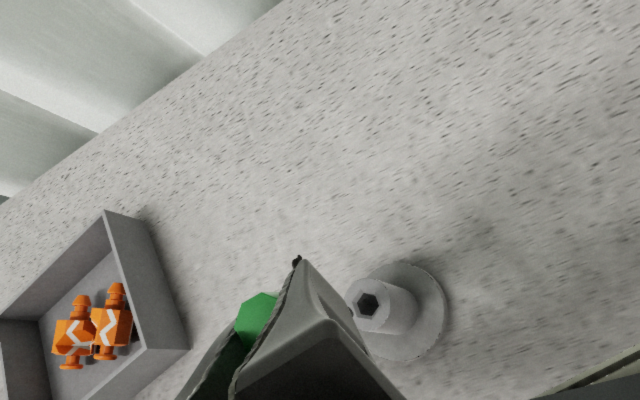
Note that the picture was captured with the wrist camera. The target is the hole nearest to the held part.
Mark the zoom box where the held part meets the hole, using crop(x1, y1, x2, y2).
crop(300, 260, 400, 360)
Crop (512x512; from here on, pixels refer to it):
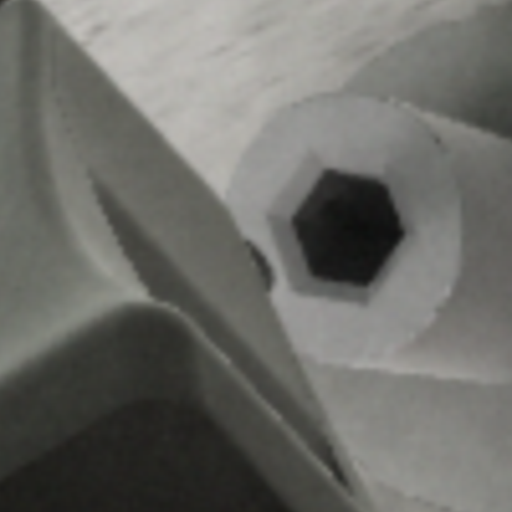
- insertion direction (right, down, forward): [0.50, 0.27, 0.82]
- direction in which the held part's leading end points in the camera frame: [0.37, 0.17, 0.91]
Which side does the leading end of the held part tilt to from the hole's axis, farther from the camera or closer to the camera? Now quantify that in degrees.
Hard to tell from this view: somewhere between 3 degrees closer and 30 degrees farther. I'd look again from closer, or from another side.
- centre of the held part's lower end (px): (256, 277)
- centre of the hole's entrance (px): (340, 224)
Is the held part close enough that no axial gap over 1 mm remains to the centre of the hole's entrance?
no
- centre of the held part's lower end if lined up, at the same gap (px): (261, 206)
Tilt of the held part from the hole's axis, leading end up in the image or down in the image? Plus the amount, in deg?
Hard to tell from this view: probably between 26 degrees up and 6 degrees down. A closer look or another angle would help.
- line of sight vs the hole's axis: 25 degrees
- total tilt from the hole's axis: 11 degrees
